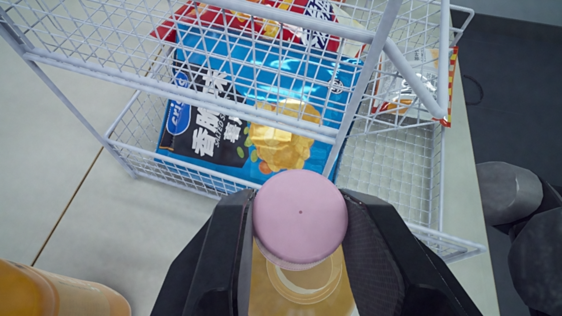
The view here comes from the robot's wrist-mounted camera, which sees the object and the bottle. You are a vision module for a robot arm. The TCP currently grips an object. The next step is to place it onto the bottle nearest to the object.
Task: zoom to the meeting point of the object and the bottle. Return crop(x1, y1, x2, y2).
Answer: crop(200, 126, 390, 316)
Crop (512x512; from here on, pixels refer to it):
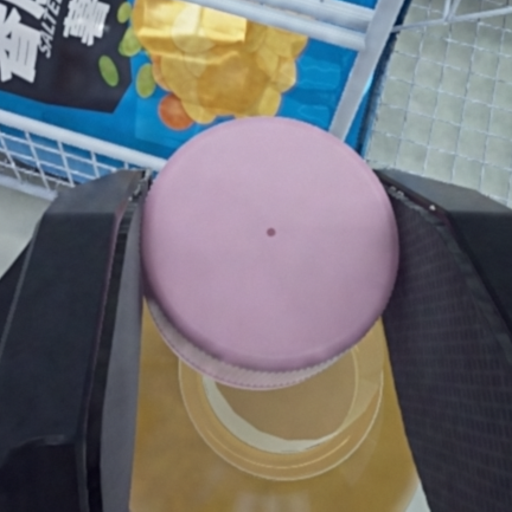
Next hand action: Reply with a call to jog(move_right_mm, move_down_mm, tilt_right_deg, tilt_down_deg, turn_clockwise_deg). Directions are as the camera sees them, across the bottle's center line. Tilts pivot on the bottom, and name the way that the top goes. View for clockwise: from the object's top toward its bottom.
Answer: jog(5.9, 7.5, 0, -4, 0)
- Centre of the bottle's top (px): (295, 343)
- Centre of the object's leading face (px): (255, 269)
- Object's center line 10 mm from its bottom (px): (263, 250)
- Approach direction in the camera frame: [-0.04, 0.49, 0.87]
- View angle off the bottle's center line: 14 deg
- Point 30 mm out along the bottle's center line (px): (333, 283)
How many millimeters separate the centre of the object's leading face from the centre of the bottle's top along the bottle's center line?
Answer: Can't tell exactly when looking along the axis: probably 3 to 15 mm. A look from the side would settle it.
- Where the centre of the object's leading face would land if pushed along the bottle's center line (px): (250, 288)
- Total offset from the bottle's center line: 9.6 mm
